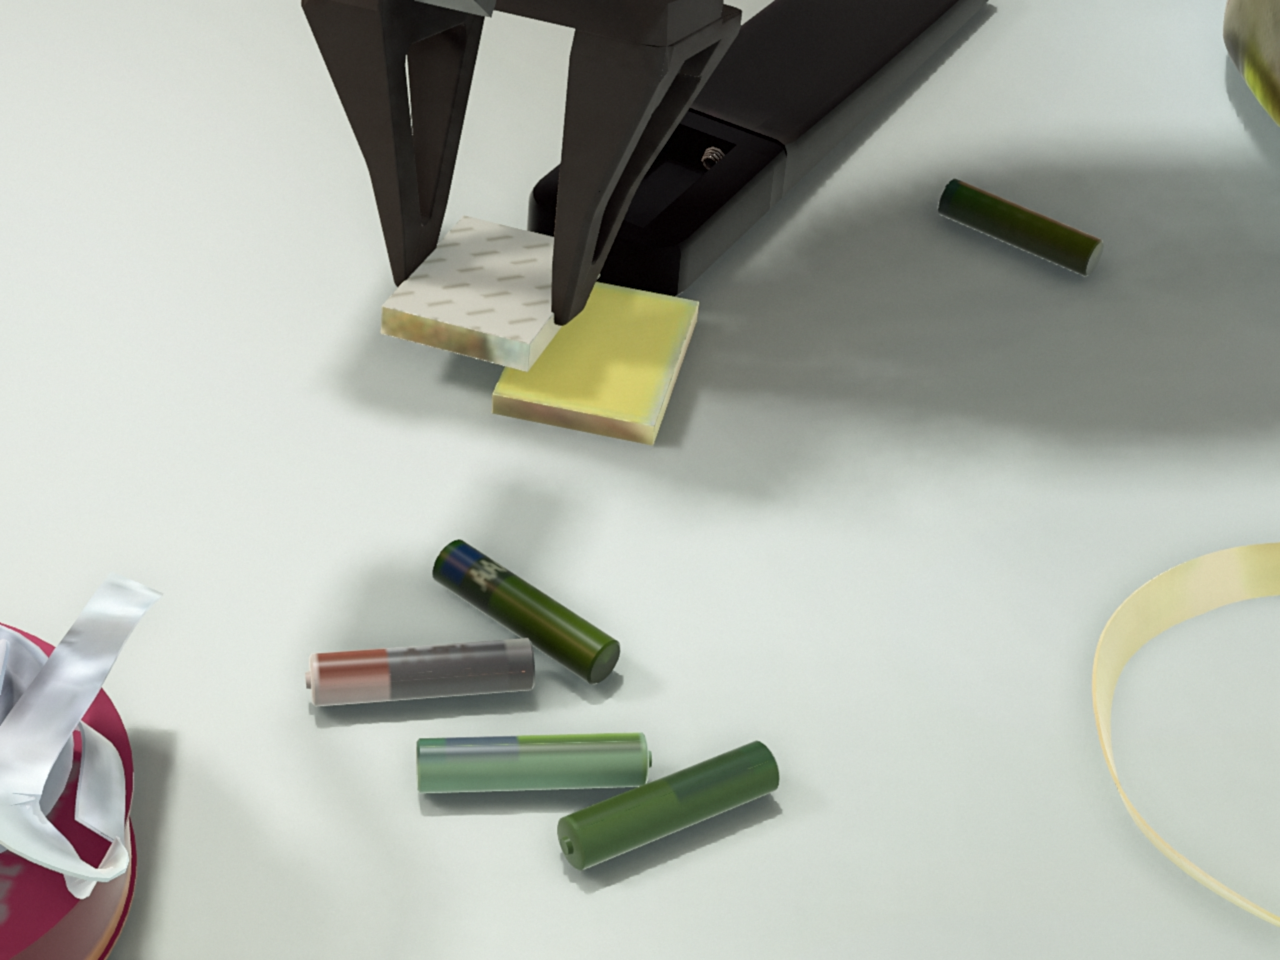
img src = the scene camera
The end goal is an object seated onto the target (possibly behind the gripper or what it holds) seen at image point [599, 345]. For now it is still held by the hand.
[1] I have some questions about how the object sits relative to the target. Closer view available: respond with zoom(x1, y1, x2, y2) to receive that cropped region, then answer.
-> zoom(50, 0, 790, 740)
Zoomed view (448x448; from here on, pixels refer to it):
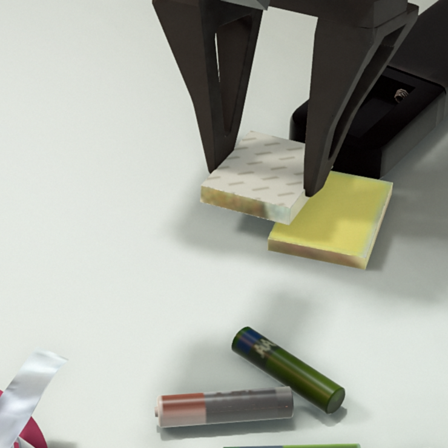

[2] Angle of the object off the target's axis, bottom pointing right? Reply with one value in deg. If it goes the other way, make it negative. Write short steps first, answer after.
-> Bottom at (268, 184)
10 mm back along its center line: (270, 161)
If it were straight, that would be at (269, 163)
The difference has a component of 0.6 px right
At about 2.6 px/mm, that's 0.6 / 2.6 = 0.2 mm
Its top leans asin(0.2 / 10) = 1° that way, so its bottom points left
Answer: -1

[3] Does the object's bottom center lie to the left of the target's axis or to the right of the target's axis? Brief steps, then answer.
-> Bottom at (268, 184), target at (332, 209)
Gap along the axis ≈ 3.7 mm
Pushed straight on, it lands at (268, 191)
Its miss has a component of 65.4 px left
Scale that way ≈ 2.57 px/mm
Offset = 65.4 / 2.57 = 25.4 mm
Answer: Left

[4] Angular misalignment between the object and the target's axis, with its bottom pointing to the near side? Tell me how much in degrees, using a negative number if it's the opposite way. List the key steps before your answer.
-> Bottom at (268, 184)
10 mm back along its center line: (270, 161)
If it were straight, that would be at (269, 163)
The difference has a component of 1.5 px to the far side
At about 1.49 px/mm, that's 1.5 / 1.49 = 1.0 mm
Its top leans asin(1.0 / 10) = 6° that way, so its bottom points to the near side
Answer: 6

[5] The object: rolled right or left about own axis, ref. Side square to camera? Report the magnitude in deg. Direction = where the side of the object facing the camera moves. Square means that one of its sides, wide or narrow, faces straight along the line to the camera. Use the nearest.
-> 19° left

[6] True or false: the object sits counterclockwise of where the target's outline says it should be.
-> False.

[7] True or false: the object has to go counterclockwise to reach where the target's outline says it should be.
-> True.

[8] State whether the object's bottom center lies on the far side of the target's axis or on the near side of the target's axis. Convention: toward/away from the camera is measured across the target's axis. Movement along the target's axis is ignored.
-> Far side

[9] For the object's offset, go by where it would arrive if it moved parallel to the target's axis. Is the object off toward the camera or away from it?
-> away

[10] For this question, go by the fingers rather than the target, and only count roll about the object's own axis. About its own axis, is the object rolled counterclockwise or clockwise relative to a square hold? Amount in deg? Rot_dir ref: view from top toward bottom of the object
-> 1° counterclockwise
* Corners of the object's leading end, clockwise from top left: (249, 146), (332, 167), (289, 225), (199, 202)
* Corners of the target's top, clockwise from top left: (300, 165), (392, 183), (366, 256), (268, 237)
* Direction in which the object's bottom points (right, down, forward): [-0.10, 0.82, 0.56]
